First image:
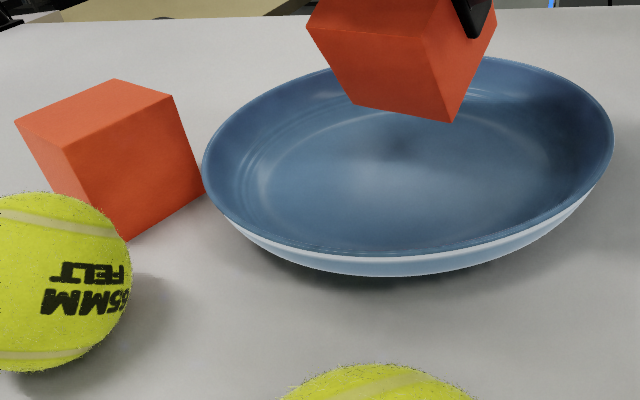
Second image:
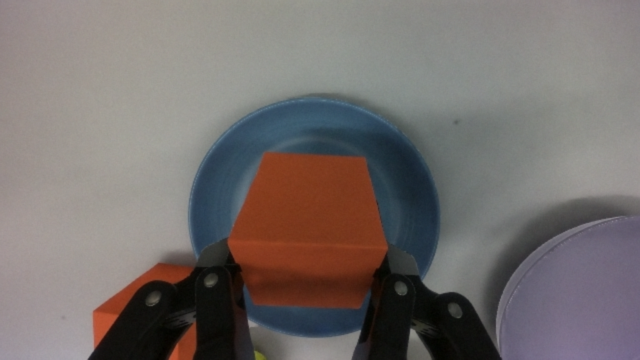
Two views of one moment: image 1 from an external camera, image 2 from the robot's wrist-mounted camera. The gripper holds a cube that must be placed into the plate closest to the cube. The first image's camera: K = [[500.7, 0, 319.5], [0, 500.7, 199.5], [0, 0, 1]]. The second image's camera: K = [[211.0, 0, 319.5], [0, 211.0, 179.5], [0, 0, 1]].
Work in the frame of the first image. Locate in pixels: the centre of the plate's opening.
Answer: (392, 123)
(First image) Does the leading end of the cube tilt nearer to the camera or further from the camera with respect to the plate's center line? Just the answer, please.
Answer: Further
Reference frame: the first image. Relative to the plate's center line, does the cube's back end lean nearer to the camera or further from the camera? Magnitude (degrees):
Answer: 28 degrees nearer
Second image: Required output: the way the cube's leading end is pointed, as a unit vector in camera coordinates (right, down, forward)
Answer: [0.02, -0.65, 0.76]
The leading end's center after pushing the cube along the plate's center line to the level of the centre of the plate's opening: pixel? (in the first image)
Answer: (423, 96)
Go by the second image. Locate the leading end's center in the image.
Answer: (313, 191)
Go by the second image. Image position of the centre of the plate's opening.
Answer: (312, 229)
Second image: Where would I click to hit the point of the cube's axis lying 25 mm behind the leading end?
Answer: (311, 221)
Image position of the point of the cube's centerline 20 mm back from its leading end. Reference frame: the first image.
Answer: (412, 41)
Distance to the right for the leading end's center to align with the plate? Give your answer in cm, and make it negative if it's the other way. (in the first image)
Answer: -1.7
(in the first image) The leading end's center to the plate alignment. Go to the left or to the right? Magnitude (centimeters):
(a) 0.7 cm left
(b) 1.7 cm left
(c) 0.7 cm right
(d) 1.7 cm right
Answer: b
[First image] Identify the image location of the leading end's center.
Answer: (422, 66)
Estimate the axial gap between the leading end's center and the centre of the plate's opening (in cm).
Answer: 1.7
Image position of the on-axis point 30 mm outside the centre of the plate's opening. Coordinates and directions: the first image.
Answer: (387, 67)
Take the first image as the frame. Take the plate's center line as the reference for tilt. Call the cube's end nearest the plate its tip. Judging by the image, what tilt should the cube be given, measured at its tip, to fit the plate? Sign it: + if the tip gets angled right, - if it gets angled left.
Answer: -14°
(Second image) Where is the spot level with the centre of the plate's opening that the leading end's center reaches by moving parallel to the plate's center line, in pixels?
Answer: (314, 186)
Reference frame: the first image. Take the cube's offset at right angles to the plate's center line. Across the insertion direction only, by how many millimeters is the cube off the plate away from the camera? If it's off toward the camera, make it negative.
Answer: +30 mm
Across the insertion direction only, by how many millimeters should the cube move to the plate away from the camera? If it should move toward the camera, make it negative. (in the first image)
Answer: -30 mm
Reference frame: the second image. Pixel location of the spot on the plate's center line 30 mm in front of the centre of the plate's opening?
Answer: (310, 248)
